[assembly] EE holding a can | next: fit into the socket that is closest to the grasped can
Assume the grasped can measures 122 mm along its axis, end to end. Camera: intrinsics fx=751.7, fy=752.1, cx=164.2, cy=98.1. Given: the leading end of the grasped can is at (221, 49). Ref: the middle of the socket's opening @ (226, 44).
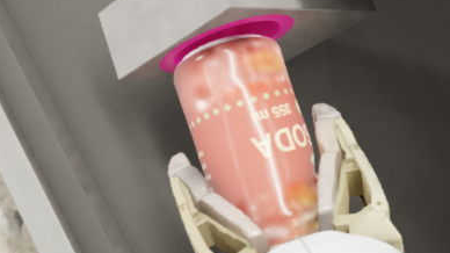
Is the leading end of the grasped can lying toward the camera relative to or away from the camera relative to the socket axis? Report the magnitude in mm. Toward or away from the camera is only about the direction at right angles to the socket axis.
Hard to tell from this view: probably between 1.0 mm toward and 11.0 mm away. I'd look again from closer, or from another side.
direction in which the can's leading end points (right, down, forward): [-0.30, -0.93, 0.22]
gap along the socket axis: 0.1 mm
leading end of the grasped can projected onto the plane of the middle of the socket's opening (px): (221, 49)
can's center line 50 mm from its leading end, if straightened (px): (249, 127)
